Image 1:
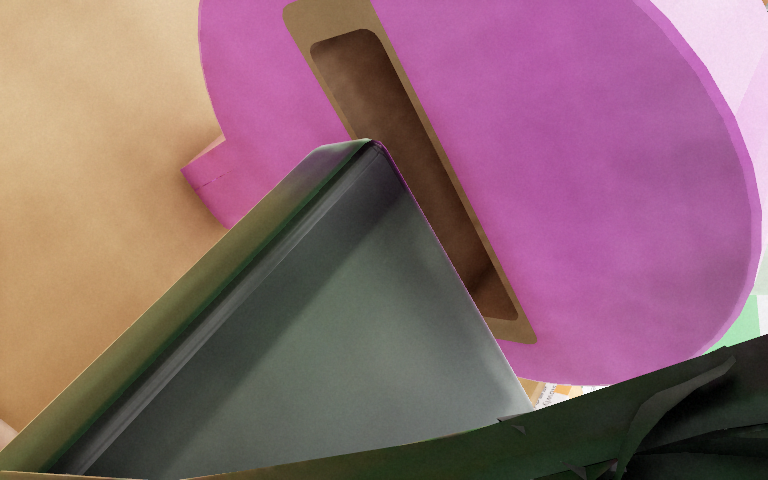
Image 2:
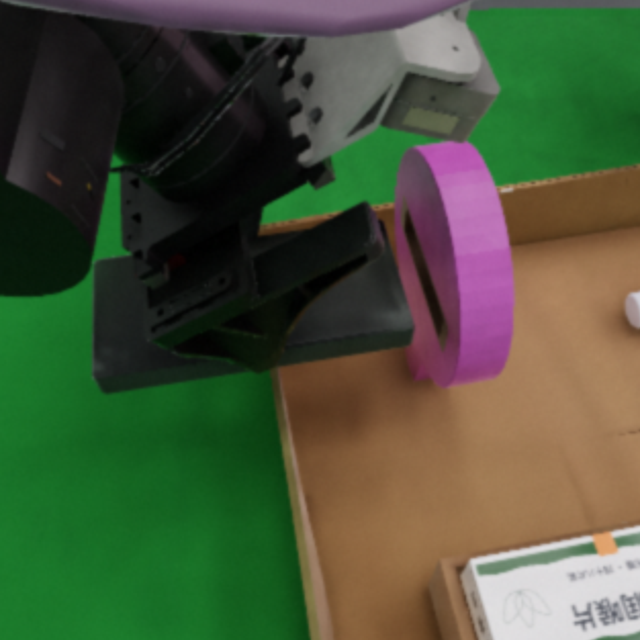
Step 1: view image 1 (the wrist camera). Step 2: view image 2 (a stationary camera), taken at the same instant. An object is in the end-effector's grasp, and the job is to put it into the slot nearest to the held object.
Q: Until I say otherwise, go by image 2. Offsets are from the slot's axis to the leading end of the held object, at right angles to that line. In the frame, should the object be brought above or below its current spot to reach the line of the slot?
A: Above

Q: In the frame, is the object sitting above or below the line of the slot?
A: Below

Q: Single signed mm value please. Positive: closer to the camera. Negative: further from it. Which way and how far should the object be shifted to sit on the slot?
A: -15.0
